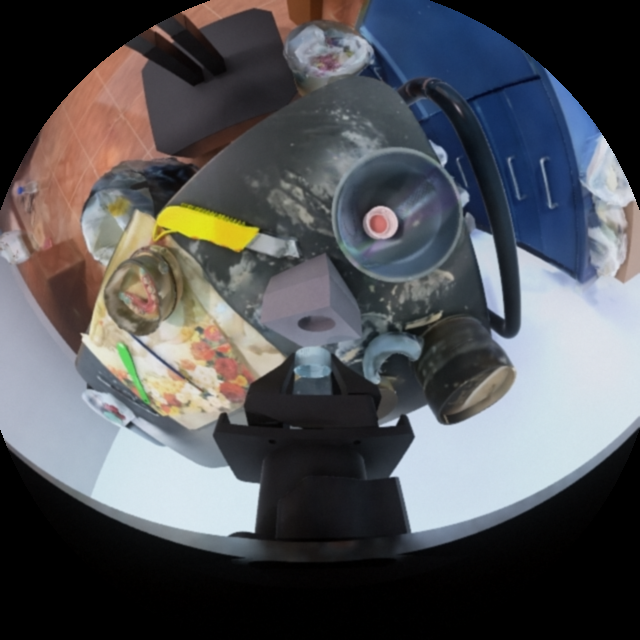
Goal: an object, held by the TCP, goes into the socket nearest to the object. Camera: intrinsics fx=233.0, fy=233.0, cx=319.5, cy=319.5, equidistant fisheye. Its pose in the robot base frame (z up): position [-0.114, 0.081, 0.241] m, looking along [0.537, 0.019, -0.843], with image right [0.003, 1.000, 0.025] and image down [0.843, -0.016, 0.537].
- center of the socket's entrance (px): (316, 324)
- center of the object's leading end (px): (312, 354)
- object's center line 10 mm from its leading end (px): (312, 364)
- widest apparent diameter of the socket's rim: 38 px
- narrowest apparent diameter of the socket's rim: 16 px
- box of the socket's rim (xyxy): [297, 315, 335, 331]
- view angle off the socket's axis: 65°
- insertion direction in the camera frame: [0.00, -0.90, 0.43]
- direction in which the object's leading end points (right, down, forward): [-0.01, -0.83, 0.56]
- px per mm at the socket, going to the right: 1.1
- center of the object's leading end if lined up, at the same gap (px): (316, 352)
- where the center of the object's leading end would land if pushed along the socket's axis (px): (313, 326)
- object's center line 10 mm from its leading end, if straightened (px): (312, 365)
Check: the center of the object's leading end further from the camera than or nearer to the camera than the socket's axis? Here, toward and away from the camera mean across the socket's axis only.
further
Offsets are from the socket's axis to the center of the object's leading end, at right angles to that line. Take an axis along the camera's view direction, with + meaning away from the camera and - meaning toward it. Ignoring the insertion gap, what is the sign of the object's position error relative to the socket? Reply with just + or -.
+
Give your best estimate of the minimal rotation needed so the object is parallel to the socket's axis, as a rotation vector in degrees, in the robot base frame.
[1, 9, 0]
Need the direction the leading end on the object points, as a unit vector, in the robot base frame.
[-0.39, 0.01, -0.92]
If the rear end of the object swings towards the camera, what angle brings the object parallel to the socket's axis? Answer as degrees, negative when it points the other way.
-9
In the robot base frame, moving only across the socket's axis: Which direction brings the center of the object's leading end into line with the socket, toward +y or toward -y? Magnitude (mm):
2.9 mm +y
